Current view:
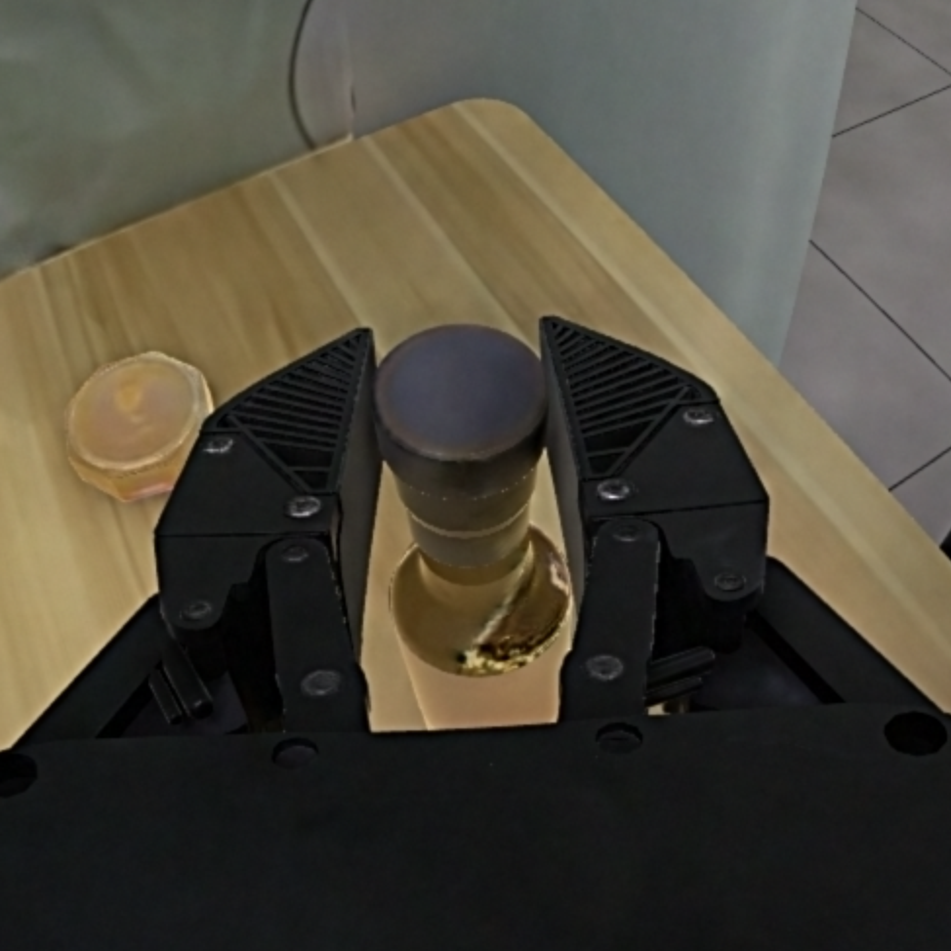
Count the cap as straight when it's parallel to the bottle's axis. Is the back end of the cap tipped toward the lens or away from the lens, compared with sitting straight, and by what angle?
Away from the lens, 2°
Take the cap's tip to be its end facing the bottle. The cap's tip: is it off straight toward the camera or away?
Toward, by 2°.
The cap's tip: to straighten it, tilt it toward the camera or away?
Away, by 2°.
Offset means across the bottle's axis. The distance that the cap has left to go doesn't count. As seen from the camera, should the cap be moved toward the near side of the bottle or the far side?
near
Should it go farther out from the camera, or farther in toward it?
Farther in toward the camera, 3.0 mm.
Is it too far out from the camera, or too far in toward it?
Too far out from the camera, 3.0 mm.
